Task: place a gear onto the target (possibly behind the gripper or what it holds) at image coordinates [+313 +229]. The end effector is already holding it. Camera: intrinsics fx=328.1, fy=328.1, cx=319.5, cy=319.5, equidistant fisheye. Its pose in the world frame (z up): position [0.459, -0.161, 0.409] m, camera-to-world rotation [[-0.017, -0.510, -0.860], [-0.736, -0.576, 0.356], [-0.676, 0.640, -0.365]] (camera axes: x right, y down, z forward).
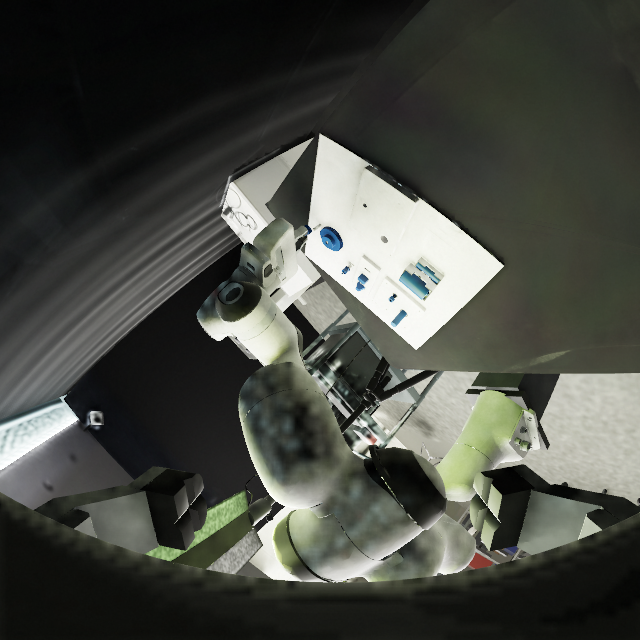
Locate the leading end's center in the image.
(308, 228)

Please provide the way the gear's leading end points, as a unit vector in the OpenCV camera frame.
[0.68, -0.70, 0.23]

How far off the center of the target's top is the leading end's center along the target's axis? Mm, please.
Unclear at this size: roughly 0 to 52 mm. A closer look would settle it.

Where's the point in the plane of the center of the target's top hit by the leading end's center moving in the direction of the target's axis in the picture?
(311, 226)

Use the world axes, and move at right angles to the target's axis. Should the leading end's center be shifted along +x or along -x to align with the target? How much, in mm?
Can't tell exactly from this view: probably between 10.0 mm -x and 4.0 mm +x. I'd look again from closer, or from another side.

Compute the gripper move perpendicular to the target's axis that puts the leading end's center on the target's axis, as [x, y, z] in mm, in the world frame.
[-7.1, -6.1, 0.0]

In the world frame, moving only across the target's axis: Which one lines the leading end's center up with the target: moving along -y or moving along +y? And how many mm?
Unclear from this view: probably between 10.0 mm -y and 2.0 mm +y. A closer look or another angle would help.

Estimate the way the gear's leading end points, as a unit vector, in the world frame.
[0.15, -0.01, -0.99]

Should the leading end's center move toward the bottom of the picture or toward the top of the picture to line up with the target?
down

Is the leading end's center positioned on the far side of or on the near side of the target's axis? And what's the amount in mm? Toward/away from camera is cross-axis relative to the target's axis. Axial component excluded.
Unclear from this view: somewhere between 13.0 mm to the near side and 5.0 mm to the far side. I'd look again from closer, or from another side.

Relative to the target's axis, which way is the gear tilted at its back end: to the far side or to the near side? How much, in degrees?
Hard to tell from this view: probably between 16.0 deg to the near side and 13.0 deg to the far side. I'd look again from closer, or from another side.

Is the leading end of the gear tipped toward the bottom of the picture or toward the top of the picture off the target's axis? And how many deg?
Can't tell exactly from this view: somewhere between 21.0 deg up and 8.0 deg down. A closer look or another angle would help.
